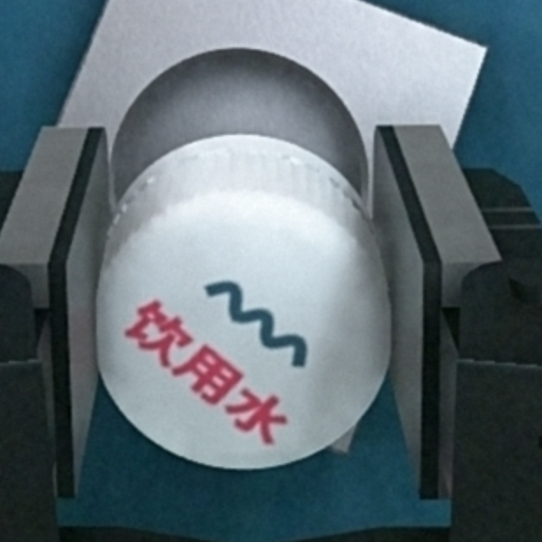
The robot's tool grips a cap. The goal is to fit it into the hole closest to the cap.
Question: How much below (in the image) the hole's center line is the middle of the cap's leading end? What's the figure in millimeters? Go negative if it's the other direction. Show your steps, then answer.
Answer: Bottom at (241, 265), hole at (238, 177)
Gap along the axis ≈ 18.0 mm
Pushed straight in, it lands at (238, 262)
Its miss has a component of 85.4 px down in the image
Scale that way ≈ 8.29 px/mm
Offset = 85.4 / 8.29 = 10.3 mm
Answer: 10.3
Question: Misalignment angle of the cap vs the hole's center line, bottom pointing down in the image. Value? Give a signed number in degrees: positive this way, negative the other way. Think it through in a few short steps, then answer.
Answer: Bottom at (241, 265)
10 mm back along its center line: (241, 308)
If it were straight, that would be at (242, 267)
The difference has a component of 41.2 px down in the image
At about 9.94 px/mm, that's 41.2 / 9.94 = 4.1 mm
Its top leans asin(4.1 / 10) = 24° that way, so its bottom points up in the image
Answer: -24
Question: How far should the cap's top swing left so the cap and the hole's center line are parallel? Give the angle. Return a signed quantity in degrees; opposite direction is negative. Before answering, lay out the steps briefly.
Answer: Bottom at (241, 265)
10 mm back along its center line: (241, 308)
If it were straight, that would be at (242, 267)
The difference has a component of 1.2 px left
At about 9.64 px/mm, that's 1.2 / 9.64 = 0.1 mm
Its top leans asin(0.1 / 10) = 1° that way, so its bottom points right
Answer: -1
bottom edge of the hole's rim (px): (239, 312)
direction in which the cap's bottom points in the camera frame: [0.04, -0.21, 0.98]
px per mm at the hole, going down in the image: 8.2
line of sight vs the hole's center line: 2°
